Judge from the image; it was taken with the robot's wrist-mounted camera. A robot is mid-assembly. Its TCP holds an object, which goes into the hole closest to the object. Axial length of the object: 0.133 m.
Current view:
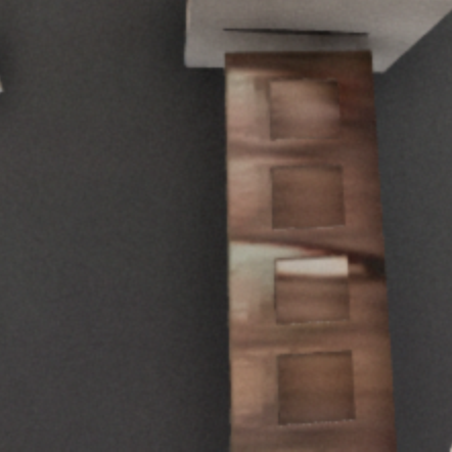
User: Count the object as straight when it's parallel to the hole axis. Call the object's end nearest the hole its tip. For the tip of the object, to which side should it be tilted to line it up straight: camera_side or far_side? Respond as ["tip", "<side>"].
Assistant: ["tip", "camera_side"]
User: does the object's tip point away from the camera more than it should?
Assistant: yes
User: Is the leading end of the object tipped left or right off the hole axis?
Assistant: Left
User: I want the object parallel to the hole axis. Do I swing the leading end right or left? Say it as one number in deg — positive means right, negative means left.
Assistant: +3
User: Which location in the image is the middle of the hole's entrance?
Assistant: (298, 32)
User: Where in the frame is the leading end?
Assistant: (298, 51)
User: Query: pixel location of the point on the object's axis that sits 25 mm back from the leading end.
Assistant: (304, 186)
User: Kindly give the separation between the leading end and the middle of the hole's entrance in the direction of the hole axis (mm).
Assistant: 4
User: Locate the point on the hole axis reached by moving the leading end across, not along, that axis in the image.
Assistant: (298, 51)
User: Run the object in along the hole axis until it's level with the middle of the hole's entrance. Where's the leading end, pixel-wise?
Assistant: (298, 32)
